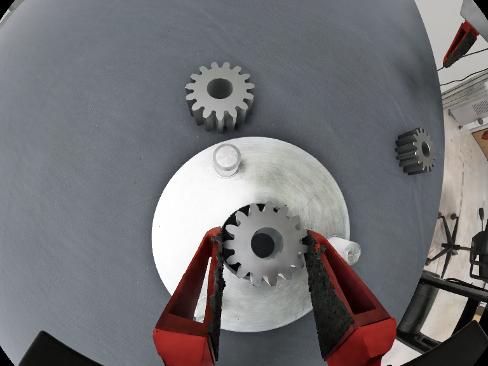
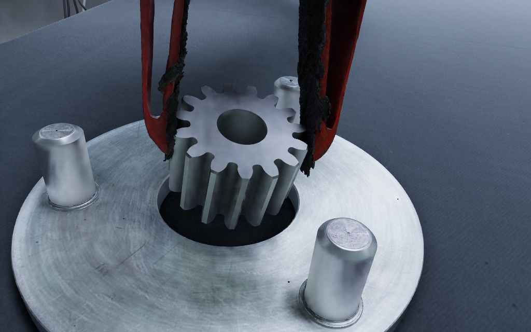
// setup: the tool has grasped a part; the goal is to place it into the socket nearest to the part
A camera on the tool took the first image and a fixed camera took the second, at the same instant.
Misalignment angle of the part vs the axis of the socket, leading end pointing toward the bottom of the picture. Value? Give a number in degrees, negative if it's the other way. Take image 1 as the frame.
15.1

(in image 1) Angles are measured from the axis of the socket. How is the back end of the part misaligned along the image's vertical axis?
Tilted up

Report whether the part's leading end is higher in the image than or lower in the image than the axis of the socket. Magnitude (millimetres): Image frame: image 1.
higher, 0.5 mm

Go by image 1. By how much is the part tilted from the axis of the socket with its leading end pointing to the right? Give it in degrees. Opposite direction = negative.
5.5

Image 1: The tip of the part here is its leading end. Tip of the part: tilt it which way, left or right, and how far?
5.5° to the left
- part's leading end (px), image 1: [261, 245]
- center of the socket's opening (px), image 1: [259, 243]
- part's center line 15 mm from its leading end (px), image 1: [264, 244]
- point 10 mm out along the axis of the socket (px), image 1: [262, 247]
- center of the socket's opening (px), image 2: [229, 194]
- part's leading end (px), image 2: [229, 178]
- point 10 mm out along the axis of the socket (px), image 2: [229, 172]
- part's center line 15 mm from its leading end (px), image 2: [236, 149]
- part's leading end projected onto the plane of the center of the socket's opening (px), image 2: [229, 195]
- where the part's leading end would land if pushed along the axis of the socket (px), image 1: [259, 243]
